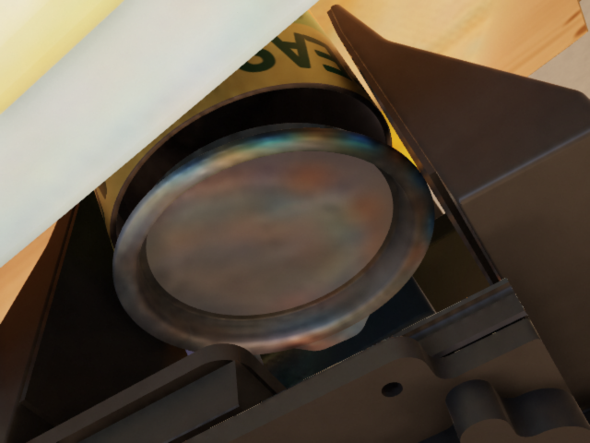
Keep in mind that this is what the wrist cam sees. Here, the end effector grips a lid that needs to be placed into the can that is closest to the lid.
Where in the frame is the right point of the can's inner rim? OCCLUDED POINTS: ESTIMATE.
[386, 138]
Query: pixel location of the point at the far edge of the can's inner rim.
[291, 267]
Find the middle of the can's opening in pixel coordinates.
[259, 202]
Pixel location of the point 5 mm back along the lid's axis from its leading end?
[276, 248]
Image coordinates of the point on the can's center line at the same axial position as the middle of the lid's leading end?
[271, 226]
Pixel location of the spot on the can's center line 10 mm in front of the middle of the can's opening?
[276, 236]
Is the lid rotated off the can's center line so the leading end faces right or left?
Right
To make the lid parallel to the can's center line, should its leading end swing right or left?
Left
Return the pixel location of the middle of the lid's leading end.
[271, 231]
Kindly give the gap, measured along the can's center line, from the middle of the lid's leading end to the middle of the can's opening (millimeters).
7 mm
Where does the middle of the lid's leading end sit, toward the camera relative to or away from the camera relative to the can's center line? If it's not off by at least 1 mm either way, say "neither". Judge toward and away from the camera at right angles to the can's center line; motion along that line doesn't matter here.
Away
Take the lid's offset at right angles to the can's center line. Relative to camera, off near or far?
Far
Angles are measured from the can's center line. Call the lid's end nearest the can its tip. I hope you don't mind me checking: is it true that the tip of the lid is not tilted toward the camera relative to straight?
Yes
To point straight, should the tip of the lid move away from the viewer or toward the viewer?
toward
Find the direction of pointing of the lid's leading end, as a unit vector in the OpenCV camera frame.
[-0.24, -0.71, 0.67]
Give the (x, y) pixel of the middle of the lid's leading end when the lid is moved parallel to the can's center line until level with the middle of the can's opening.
[259, 206]
